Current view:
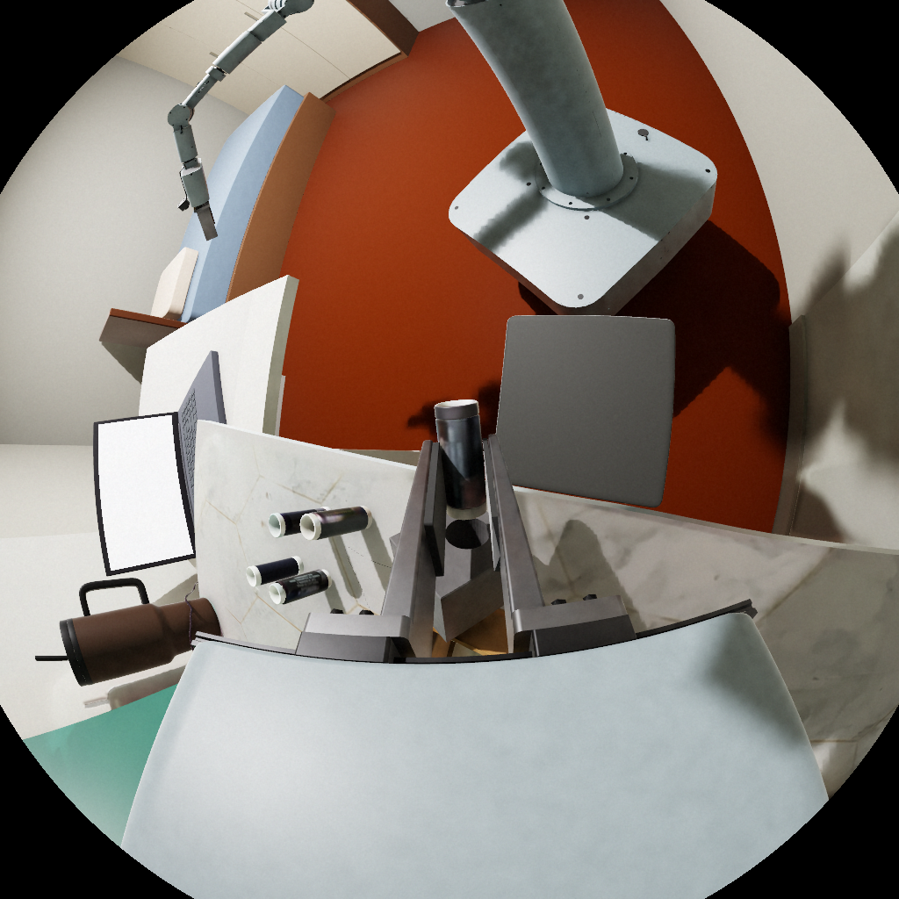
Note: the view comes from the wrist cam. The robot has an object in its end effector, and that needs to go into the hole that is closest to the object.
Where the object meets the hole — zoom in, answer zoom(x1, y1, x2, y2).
zoom(300, 360, 580, 640)
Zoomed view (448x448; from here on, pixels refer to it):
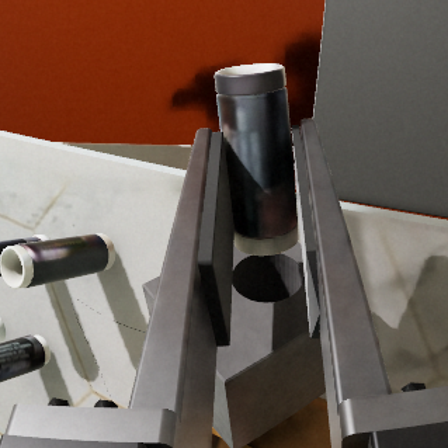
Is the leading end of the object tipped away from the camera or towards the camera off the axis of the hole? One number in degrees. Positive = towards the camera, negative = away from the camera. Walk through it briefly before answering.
If it were straight, the object would be seen about 48° from end-on
It's seen about 64° from end-on
Its back end leans 64 - 48 = 16° away from the camera, so its leading end points towards the camera
So: 16
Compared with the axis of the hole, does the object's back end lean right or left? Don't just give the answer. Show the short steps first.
Leading end at (266, 241)
50 mm back along its center line: (249, 75)
If it were straight, that would be at (260, 90)
The difference has a component of 10.8 px left
At about 3.83 px/mm, that's 10.8 / 3.83 = 2.8 mm
Its back end leans asin(2.8 / 50) = 3° that way, so its leading end points right
So: Left
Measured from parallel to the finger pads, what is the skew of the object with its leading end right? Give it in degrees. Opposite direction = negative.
0
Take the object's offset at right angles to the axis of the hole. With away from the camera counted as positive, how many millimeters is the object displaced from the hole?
-2.7 mm
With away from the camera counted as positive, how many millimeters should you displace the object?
2.7 mm
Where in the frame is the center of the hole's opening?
(267, 276)
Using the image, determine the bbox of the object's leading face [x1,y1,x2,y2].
[234, 228, 299, 256]
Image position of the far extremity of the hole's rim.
(266, 252)
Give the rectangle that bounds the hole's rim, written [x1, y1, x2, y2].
[231, 252, 303, 302]
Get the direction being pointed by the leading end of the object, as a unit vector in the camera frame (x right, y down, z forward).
[0.11, 0.96, 0.27]
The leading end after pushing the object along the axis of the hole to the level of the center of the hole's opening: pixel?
(268, 282)
